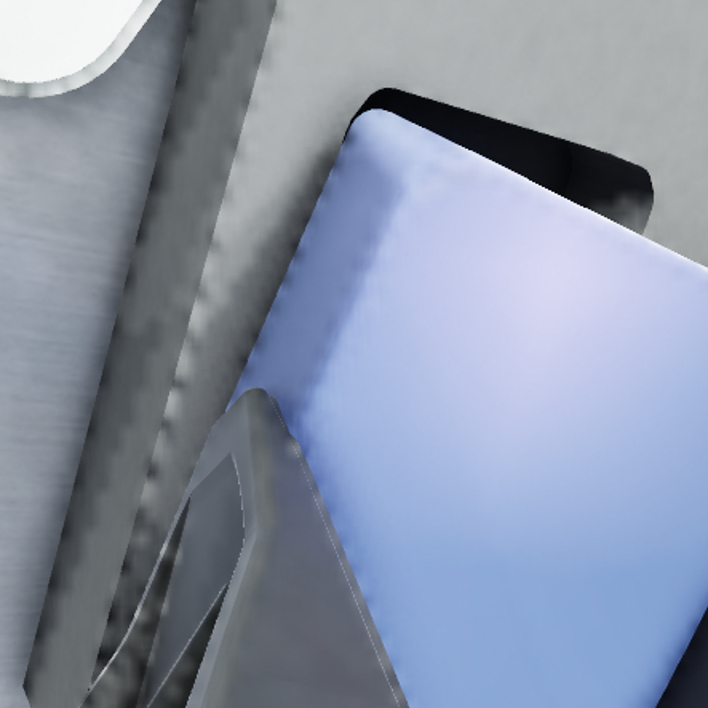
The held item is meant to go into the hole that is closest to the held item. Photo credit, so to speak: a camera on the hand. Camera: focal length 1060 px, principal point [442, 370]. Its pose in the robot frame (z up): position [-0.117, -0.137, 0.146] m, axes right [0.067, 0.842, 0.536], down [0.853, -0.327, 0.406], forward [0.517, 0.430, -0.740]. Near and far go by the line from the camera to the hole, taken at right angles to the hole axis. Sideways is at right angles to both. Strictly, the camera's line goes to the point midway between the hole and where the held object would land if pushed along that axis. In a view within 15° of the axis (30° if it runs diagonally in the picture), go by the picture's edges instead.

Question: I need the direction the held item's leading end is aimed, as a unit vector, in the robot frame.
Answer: [0.19, 0.19, -0.96]

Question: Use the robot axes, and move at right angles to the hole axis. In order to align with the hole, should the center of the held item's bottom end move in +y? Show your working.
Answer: Move down in the image ≈ -9.1 mm, along [0.62, -0.79, 0.00]
Move away from the camera ≈ 6.9 mm, along [0.79, 0.62, 0.00]
y: -9.1 × -0.79 + 6.9 × 0.62 = 11.5 mm
=> Yes

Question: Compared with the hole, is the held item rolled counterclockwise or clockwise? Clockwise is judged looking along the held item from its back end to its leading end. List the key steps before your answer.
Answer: Across its leading end, its midline runs from [321, 651] to [539, 185]
Matched to the hole, that would run from [358, 657] to [503, 170]
So it's rolled about 9° clockwise
=> Clockwise

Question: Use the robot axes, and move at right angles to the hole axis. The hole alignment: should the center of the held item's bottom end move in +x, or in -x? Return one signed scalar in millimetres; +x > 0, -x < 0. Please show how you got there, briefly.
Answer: Move down in the image ≈ -9.1 mm, along [0.62, -0.79, 0.00]
Move away from the camera ≈ 6.9 mm, along [0.79, 0.62, 0.00]
x: -9.1 × 0.62 + 6.9 × 0.79 = -0.2 mm
=> -0.2

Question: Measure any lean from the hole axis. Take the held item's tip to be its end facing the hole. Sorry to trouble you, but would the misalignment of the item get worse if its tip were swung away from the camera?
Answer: Yes

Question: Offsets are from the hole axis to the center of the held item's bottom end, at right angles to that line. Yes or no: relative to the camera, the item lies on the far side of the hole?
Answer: No

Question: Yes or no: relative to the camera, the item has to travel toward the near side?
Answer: No

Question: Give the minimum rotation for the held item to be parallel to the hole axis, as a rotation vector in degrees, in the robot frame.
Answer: [-11, 11, 0]

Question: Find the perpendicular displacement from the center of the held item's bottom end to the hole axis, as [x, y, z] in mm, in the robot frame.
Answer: [-0.2, 11.4, 0.0]

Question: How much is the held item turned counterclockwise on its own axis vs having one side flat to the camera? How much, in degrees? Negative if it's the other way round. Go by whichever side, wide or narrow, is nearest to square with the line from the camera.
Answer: 23

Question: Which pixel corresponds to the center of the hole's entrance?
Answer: [450, 366]

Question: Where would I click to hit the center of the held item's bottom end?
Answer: [427, 426]

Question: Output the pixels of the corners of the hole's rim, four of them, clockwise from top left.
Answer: [362, 75], [667, 171], [511, 570], [210, 580]

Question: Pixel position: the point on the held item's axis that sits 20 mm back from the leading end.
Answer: [479, 479]

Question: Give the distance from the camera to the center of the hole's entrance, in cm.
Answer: 16.4 cm

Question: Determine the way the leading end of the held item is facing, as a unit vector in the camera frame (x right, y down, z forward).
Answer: [-0.34, -0.29, 0.89]

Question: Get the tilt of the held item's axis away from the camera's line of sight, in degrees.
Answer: 28

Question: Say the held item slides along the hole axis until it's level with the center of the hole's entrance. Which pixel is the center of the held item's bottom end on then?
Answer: [386, 391]

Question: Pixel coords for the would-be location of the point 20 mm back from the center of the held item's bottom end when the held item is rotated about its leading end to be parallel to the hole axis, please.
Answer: [509, 495]
